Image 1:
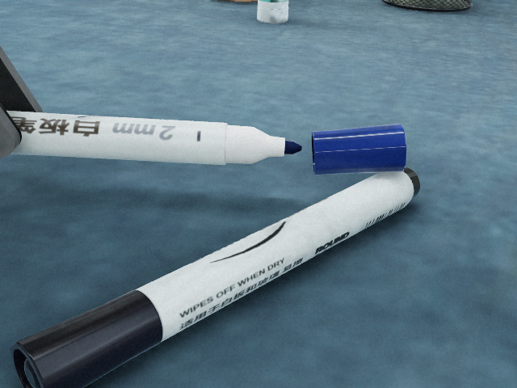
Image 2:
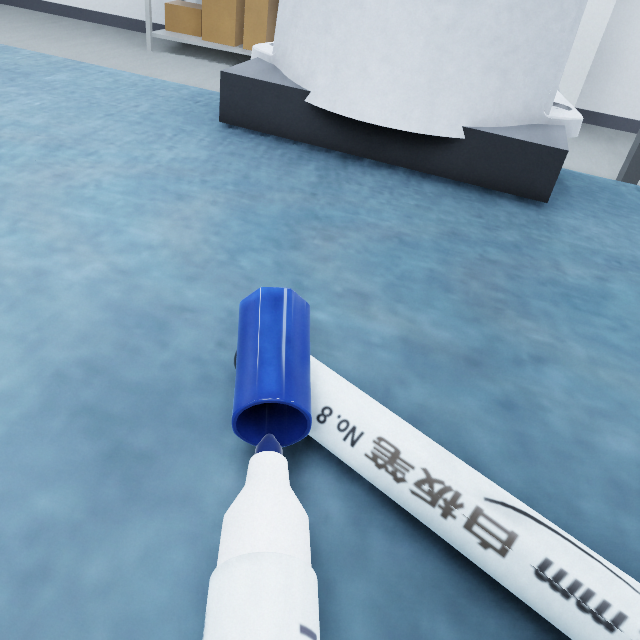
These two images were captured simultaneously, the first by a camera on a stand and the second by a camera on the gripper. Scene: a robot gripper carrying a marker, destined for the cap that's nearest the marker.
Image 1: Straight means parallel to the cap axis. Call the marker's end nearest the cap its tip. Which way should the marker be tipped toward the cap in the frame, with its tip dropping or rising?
rising
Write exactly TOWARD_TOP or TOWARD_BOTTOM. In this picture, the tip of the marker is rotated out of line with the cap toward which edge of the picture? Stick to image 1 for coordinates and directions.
TOWARD_BOTTOM
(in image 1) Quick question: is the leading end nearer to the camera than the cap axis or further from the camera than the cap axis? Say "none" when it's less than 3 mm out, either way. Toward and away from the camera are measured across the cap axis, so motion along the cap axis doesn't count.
none
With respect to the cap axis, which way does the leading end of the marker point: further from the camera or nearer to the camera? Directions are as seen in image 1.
further
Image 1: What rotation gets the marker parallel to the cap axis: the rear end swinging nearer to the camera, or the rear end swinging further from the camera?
further
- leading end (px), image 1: (301, 148)
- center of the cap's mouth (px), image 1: (313, 153)
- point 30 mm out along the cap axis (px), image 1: (227, 158)
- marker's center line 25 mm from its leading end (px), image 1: (229, 144)
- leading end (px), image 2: (269, 436)
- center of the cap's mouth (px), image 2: (271, 425)
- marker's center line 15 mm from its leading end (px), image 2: (266, 511)
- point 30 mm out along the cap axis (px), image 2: (267, 597)
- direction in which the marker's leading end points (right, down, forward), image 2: [-0.05, -0.58, 0.81]
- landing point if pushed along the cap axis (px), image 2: (269, 418)
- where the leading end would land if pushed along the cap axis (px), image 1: (312, 147)
